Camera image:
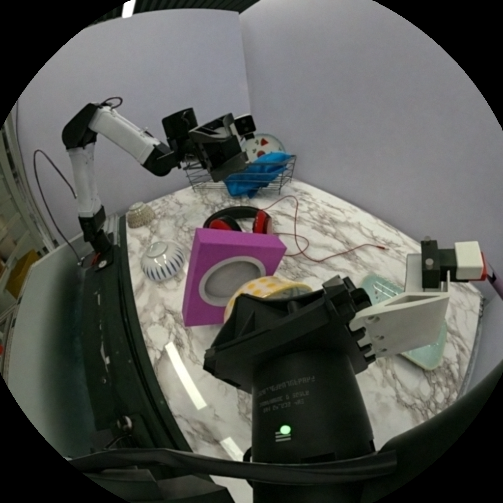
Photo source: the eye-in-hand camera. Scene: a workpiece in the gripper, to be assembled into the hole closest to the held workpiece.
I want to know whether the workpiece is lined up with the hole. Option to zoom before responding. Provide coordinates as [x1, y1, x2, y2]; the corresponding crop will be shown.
[170, 240, 300, 370]
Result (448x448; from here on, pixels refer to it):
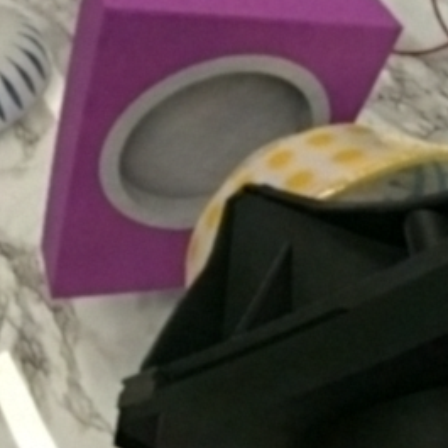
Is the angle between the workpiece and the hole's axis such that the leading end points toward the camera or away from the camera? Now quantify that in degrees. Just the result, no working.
0.7 degrees away
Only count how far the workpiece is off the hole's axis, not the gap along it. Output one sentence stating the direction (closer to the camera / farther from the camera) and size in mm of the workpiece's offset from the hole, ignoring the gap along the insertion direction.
The workpiece is 19.0 mm farther from the camera.
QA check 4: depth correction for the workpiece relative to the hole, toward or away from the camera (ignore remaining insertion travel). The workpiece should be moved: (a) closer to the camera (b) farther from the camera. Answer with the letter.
a
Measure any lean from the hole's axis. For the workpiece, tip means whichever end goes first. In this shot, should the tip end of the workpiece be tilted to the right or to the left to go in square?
It should be tilted to the right.
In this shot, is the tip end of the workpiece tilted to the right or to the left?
It's tilted to the left.
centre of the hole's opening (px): (219, 151)
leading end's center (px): (279, 185)
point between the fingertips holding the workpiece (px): (284, 187)
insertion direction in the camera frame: [-0.38, -0.59, 0.71]
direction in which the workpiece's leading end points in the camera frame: [-0.46, -0.54, 0.70]
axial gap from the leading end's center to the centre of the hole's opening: 12.6 mm
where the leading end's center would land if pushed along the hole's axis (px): (267, 162)
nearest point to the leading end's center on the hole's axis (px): (230, 176)
